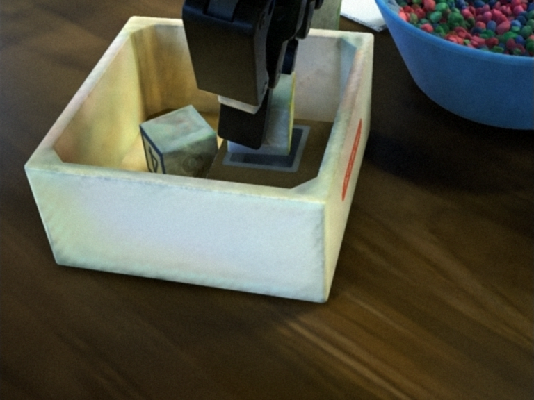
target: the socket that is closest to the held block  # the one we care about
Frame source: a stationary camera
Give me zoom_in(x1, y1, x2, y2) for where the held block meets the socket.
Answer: zoom_in(200, 60, 350, 210)
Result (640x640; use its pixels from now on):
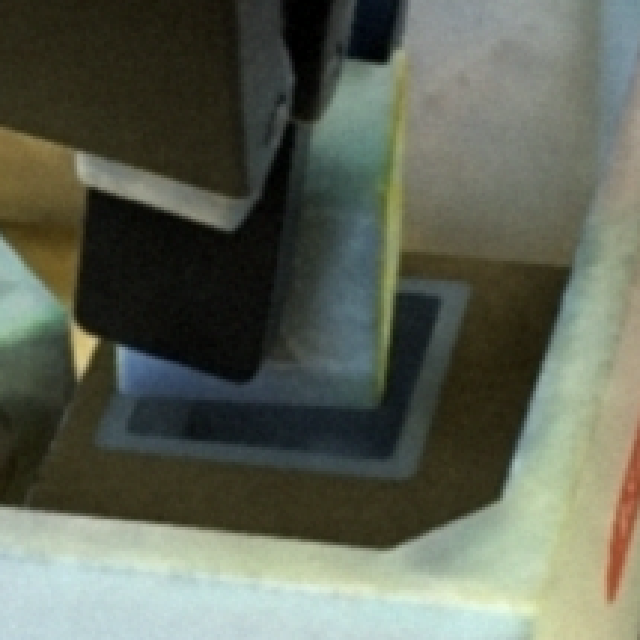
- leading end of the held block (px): [262, 325]
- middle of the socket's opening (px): [286, 363]
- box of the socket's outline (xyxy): [121, 272, 445, 461]
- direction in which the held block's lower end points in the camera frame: [0.01, 0.74, 0.67]
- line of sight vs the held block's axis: 52 deg
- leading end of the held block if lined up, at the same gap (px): [285, 347]
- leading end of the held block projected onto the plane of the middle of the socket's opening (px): [263, 341]
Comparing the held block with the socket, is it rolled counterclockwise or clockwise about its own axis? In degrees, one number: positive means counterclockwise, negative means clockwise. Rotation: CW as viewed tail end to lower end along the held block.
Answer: 7
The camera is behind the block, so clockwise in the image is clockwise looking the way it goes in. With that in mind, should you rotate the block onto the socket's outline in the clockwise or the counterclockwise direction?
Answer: Rotate it in the clockwise direction.
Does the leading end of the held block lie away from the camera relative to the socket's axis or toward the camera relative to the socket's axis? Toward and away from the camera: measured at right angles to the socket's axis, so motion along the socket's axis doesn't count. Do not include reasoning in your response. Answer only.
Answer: away
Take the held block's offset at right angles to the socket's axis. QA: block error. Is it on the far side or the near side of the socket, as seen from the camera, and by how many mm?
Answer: Far side, 4.4 mm
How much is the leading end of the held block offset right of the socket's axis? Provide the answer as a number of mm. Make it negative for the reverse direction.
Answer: -2.5
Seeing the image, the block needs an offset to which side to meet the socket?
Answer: The right
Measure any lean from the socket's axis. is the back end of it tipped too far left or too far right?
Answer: right
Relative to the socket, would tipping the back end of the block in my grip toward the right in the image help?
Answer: No
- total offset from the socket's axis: 5.0 mm
